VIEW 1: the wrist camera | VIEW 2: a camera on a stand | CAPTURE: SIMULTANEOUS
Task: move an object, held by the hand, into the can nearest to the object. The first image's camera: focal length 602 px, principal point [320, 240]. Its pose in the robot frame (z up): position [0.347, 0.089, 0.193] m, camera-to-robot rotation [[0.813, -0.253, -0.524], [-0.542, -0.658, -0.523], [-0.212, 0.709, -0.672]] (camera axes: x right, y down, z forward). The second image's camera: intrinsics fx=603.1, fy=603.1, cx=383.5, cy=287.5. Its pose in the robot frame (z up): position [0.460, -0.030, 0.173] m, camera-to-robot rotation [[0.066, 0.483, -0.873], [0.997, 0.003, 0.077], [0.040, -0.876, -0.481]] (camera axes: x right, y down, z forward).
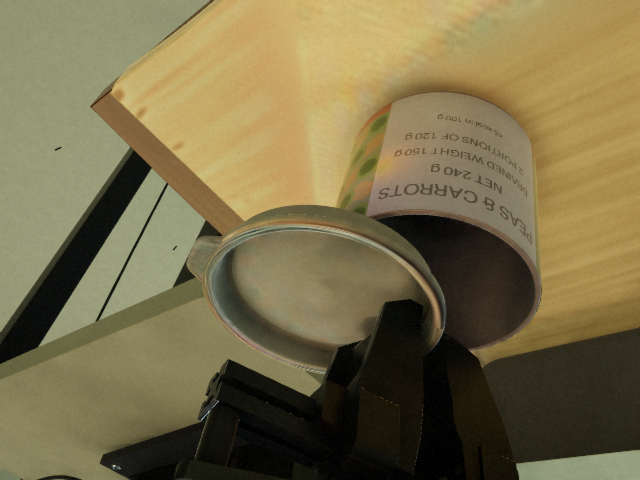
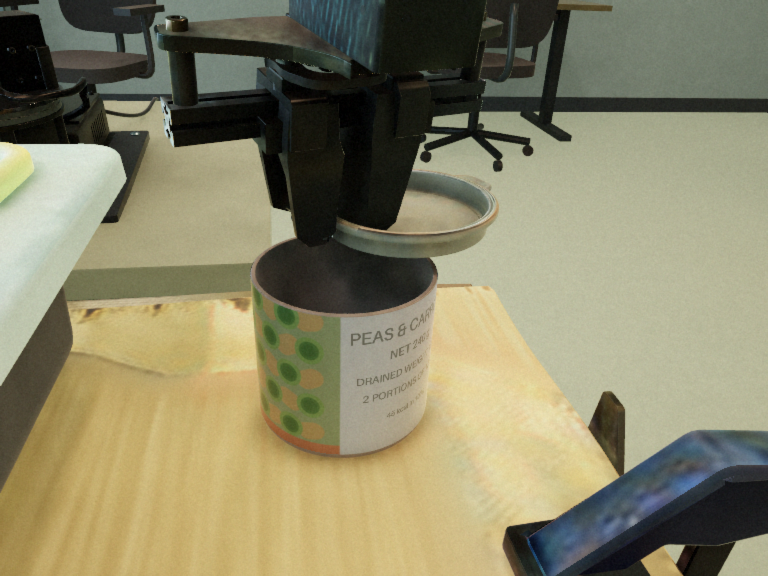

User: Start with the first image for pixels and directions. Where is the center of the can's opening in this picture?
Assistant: [425, 291]
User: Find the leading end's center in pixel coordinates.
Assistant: [326, 283]
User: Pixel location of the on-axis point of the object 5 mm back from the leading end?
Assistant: [323, 297]
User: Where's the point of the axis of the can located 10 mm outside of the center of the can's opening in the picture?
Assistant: [421, 319]
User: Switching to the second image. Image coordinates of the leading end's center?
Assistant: [404, 221]
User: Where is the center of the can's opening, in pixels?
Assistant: [344, 267]
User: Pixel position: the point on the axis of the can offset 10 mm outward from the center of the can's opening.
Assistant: [345, 240]
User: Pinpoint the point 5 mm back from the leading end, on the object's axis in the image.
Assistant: [405, 208]
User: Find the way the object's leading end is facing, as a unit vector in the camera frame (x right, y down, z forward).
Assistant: [-0.03, 0.87, 0.50]
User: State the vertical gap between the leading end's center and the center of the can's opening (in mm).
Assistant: 9.4 mm
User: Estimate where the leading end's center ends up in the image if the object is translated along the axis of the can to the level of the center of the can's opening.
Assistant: [403, 245]
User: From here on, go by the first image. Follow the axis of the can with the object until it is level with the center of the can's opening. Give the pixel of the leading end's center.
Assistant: [333, 257]
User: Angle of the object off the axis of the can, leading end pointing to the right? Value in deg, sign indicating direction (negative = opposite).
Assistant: -1
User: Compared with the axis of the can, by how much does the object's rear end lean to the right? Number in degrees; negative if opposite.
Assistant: 1
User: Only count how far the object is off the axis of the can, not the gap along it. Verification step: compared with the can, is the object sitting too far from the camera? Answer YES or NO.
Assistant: NO
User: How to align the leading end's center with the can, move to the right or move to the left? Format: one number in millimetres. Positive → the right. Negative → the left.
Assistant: 27.4
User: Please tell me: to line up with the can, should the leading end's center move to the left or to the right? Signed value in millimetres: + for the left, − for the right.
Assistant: -27.4
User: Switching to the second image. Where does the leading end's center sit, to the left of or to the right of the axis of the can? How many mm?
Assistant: Right, 20.3 mm
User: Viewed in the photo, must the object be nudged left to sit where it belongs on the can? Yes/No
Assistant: Yes
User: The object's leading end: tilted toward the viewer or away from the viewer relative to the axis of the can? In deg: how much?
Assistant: Away, 1°
